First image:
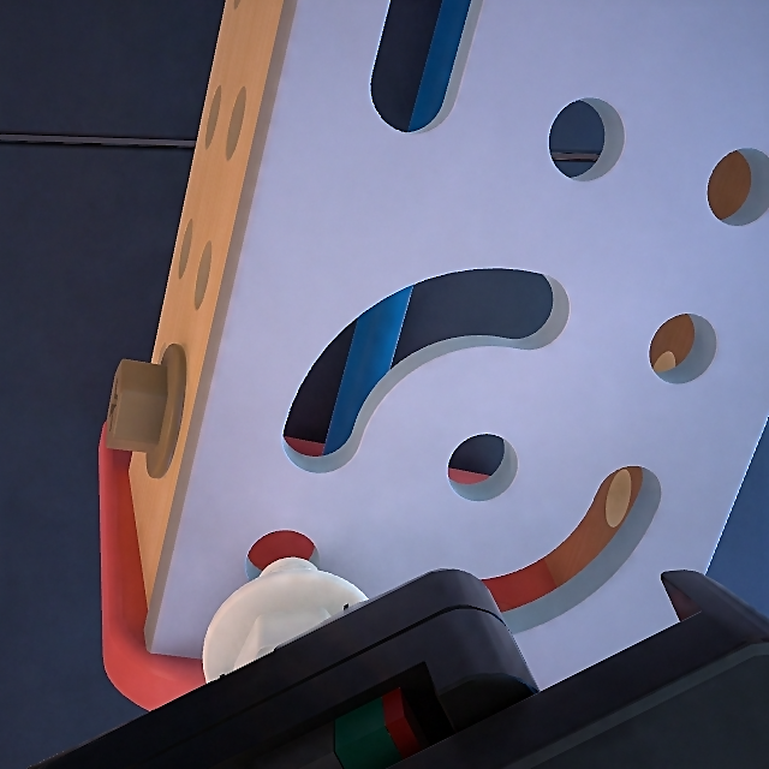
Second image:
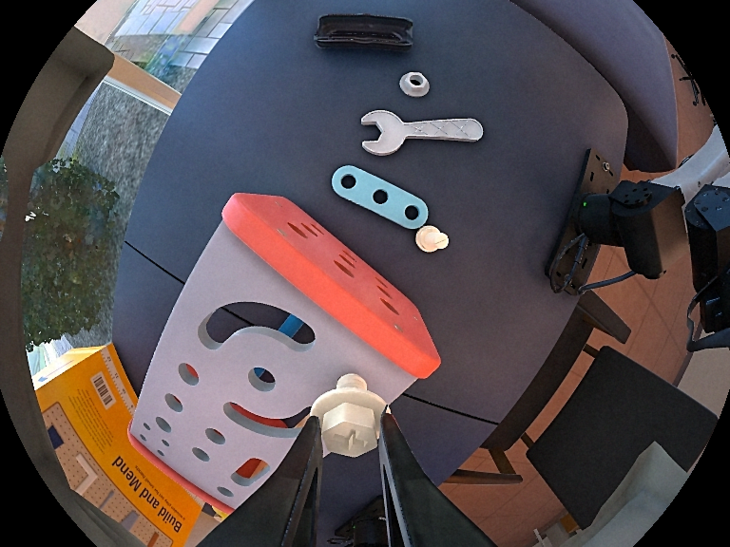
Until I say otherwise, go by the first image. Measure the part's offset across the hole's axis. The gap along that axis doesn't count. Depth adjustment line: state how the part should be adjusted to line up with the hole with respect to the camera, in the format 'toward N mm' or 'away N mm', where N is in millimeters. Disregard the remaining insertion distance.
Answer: toward 3.6 mm
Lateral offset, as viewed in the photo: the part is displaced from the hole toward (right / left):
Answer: Right
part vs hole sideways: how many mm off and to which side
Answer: 0.9 mm, right
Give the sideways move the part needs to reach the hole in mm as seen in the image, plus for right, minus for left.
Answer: -0.9 mm
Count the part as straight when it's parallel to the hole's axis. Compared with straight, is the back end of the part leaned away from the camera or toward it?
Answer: Toward the camera
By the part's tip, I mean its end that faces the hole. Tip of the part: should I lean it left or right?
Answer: Left.
